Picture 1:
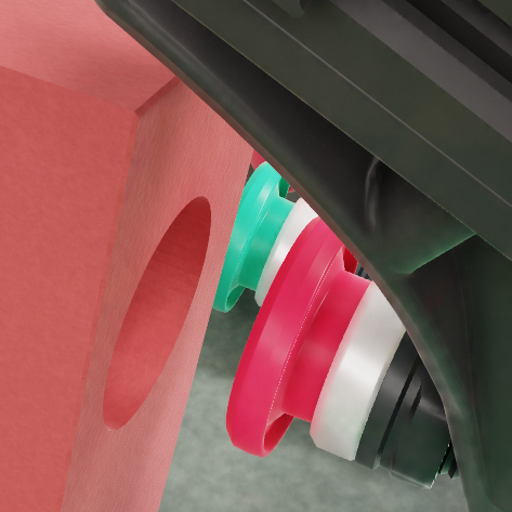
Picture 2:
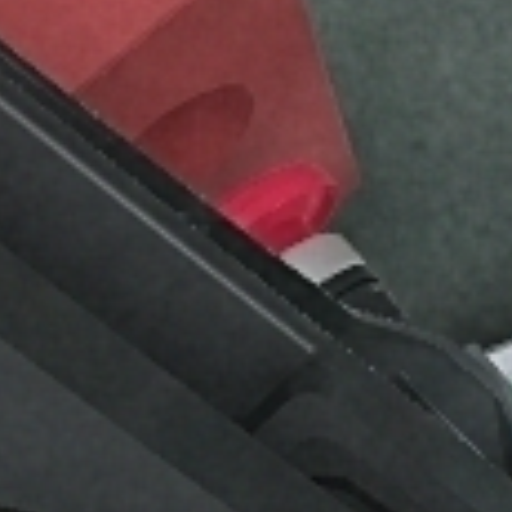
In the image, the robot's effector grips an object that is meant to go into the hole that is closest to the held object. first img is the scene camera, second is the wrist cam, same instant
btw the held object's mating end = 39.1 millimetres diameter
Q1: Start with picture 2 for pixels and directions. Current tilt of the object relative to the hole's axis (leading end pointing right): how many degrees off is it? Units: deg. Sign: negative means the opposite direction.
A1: +1
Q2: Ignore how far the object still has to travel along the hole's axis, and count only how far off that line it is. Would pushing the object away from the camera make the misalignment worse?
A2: No
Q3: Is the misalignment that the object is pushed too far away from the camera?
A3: No
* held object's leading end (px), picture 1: [265, 323]
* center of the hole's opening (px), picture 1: [158, 315]
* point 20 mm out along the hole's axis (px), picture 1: [274, 361]
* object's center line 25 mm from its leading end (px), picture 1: [421, 383]
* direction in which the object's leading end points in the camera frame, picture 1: [-0.87, -0.39, 0.31]
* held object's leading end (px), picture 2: [219, 229]
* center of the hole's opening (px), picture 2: [164, 167]
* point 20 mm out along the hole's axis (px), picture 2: [236, 250]
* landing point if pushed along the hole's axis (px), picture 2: [157, 158]
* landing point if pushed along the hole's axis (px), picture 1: [166, 285]
